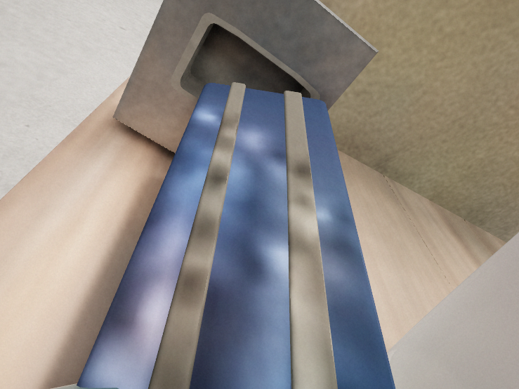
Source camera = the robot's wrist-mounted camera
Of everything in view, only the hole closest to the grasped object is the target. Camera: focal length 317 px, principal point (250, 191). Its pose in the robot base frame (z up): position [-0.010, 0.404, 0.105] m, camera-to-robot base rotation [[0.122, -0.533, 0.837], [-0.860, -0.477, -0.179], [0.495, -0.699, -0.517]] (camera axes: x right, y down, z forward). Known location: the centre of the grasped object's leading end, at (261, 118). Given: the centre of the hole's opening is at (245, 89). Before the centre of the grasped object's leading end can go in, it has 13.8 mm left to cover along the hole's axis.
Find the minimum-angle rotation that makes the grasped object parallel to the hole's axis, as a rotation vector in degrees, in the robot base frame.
[0, 6, -3]
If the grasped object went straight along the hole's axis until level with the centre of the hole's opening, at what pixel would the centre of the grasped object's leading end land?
(261, 108)
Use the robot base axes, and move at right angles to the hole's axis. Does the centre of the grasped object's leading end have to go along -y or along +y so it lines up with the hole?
+y
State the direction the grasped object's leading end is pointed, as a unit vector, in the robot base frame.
[0.99, 0.12, 0.11]
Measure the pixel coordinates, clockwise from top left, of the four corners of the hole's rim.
(212, 17), (314, 93), (272, 146), (177, 85)
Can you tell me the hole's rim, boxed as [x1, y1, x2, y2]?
[177, 17, 314, 146]
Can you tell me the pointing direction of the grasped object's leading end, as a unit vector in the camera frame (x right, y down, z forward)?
[0.07, -0.66, 0.75]
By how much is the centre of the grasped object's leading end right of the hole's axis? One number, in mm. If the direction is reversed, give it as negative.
9.7
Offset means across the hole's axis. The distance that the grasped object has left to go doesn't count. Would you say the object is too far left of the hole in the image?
No
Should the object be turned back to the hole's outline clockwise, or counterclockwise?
clockwise
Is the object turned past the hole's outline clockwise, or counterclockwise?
counterclockwise
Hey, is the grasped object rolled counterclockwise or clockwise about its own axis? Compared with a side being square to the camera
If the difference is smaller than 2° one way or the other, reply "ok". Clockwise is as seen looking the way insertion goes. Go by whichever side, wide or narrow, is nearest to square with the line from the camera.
Clockwise
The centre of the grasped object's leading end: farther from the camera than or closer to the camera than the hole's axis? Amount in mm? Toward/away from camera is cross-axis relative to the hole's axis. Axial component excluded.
Farther, 8.7 mm
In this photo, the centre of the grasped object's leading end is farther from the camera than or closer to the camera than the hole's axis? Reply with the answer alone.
Farther
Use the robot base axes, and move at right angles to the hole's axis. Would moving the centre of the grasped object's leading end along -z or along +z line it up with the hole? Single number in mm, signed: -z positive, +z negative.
-4.4
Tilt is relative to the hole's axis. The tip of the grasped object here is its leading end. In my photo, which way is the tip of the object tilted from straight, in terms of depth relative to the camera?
Toward the camera
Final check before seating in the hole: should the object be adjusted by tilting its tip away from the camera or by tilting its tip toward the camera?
It should be adjusted by tilting its tip 7° away from the camera.
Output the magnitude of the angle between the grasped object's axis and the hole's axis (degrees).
7°
